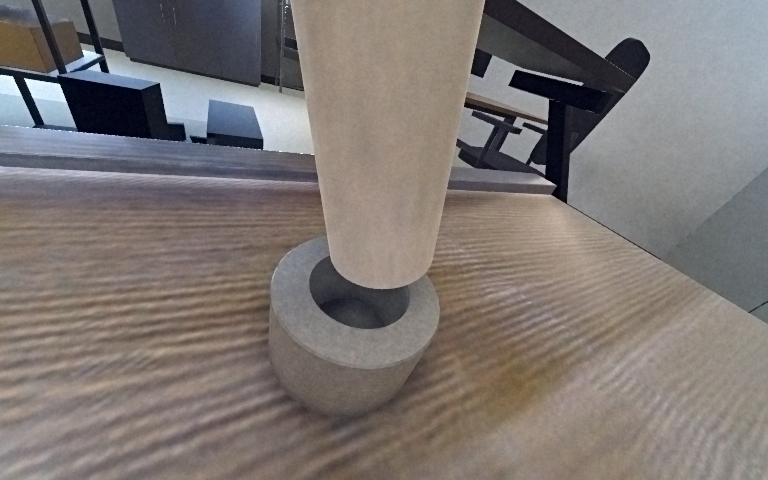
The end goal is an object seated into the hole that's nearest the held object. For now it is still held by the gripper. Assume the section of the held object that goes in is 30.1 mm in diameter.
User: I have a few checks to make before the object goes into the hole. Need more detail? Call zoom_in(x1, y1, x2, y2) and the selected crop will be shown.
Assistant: zoom_in(140, 0, 600, 460)
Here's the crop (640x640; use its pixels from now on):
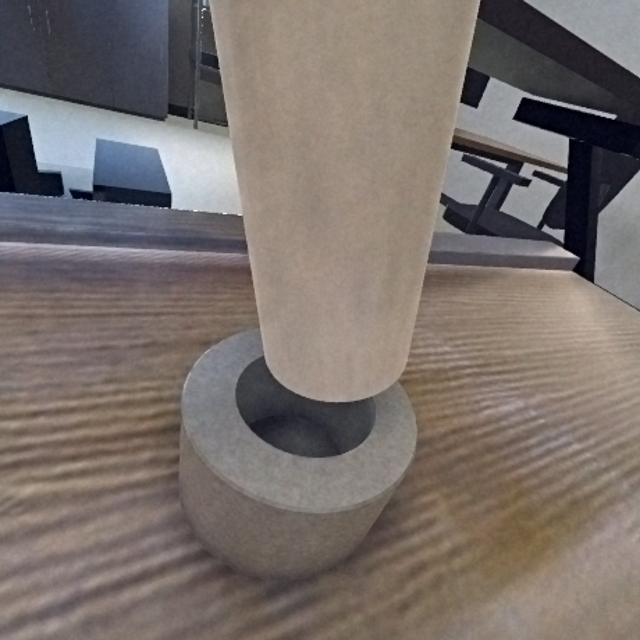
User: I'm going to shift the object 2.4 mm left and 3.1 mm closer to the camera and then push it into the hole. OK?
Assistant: No. Swing the object's rear end 13° right and 8° farther from the camera, pivoting on its lower end. Then make that move, and guide it straight in.
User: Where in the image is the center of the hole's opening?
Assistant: (308, 395)
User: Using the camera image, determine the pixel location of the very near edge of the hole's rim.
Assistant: (288, 453)
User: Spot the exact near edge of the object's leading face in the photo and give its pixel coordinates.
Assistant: (321, 401)
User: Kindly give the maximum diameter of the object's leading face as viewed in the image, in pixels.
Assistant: 143 px
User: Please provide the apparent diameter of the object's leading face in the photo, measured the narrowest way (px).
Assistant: 97 px
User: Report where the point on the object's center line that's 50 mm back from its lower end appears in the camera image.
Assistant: (344, 45)
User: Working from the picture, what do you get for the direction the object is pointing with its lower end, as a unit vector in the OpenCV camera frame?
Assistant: [-0.02, 0.76, 0.65]
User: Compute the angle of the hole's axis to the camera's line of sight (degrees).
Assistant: 45°
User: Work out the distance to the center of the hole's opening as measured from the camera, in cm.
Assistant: 8.3 cm
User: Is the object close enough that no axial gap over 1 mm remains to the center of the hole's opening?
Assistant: No
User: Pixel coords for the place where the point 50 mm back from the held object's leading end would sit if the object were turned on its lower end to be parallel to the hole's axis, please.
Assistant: (433, 62)
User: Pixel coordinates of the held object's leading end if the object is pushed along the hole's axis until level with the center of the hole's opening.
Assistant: (321, 389)
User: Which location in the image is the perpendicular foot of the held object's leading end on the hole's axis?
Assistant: (322, 351)
